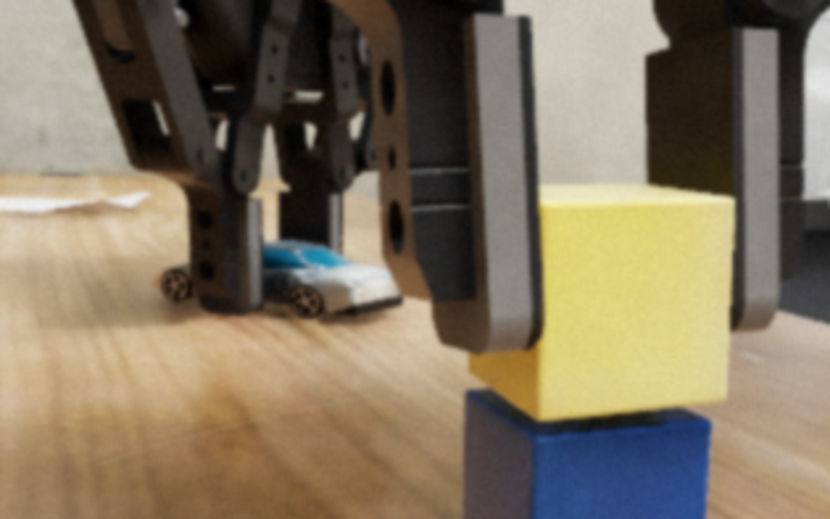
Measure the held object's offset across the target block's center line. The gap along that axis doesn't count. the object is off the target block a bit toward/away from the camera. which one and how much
toward, 2.4 mm
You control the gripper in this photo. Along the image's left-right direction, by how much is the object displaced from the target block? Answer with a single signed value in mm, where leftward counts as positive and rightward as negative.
-0.9 mm
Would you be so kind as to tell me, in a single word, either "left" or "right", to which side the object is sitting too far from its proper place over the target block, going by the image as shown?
right
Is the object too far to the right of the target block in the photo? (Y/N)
Y
